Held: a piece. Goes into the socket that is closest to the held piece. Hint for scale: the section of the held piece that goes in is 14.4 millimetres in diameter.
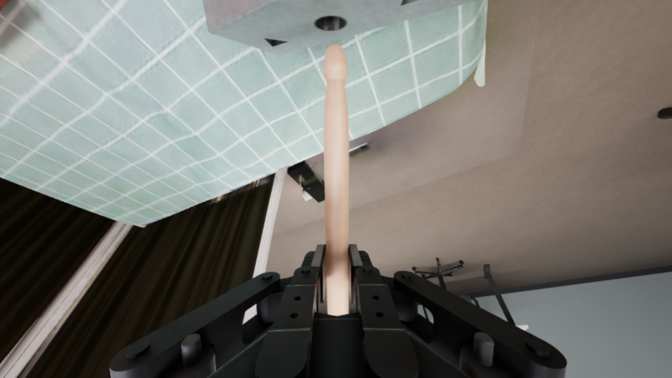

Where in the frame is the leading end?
(335,46)
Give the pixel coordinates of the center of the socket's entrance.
(330,23)
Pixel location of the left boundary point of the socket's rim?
(315,24)
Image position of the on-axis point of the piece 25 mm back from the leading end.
(335,93)
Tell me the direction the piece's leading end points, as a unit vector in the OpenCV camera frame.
[-0.01, -0.98, -0.21]
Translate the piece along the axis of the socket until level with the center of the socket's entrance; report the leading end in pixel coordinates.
(334,19)
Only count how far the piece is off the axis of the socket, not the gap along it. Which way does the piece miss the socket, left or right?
right
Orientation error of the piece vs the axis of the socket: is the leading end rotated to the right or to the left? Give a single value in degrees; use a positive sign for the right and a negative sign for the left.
0.7
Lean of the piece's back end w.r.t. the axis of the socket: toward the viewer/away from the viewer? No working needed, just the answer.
Toward
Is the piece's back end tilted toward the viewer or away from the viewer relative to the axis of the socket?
Toward
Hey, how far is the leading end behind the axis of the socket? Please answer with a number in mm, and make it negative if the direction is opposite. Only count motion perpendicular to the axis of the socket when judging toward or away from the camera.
-5.4
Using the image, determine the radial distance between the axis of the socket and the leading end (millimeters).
6.0
